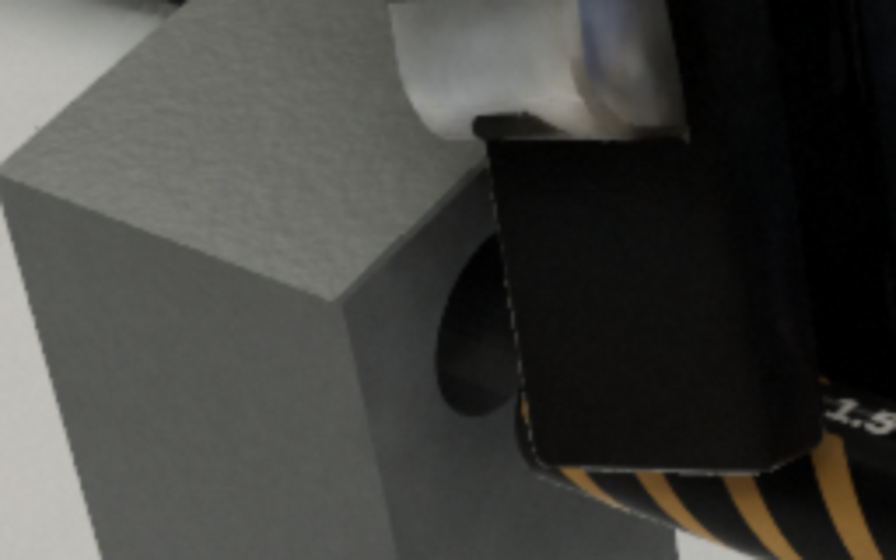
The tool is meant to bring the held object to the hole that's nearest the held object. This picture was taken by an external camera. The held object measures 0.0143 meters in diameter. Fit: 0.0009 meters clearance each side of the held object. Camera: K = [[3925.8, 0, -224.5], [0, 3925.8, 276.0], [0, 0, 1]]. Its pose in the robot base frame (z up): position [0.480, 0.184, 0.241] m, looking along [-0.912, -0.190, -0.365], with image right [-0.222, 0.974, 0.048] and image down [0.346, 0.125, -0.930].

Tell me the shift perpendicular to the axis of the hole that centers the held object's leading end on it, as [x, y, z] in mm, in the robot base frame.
[-1.2, 0.8, 2.9]
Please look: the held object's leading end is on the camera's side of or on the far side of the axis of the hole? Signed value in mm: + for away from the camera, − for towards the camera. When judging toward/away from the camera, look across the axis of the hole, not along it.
-0.1
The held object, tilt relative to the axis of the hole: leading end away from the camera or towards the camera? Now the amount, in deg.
0°
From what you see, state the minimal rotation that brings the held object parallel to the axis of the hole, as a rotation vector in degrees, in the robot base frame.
[-1, 0, -1]
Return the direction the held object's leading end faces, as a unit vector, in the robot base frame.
[-0.54, -0.84, -0.02]
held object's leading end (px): (565, 388)
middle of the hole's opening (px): (499, 319)
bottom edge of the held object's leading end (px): (533, 475)
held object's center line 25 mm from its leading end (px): (850, 489)
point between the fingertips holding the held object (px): (752, 436)
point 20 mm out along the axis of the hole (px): (715, 400)
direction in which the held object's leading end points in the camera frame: [-0.70, -0.28, 0.66]
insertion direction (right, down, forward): [-0.69, -0.29, 0.66]
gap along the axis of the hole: 7.7 mm
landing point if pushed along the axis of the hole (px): (484, 357)
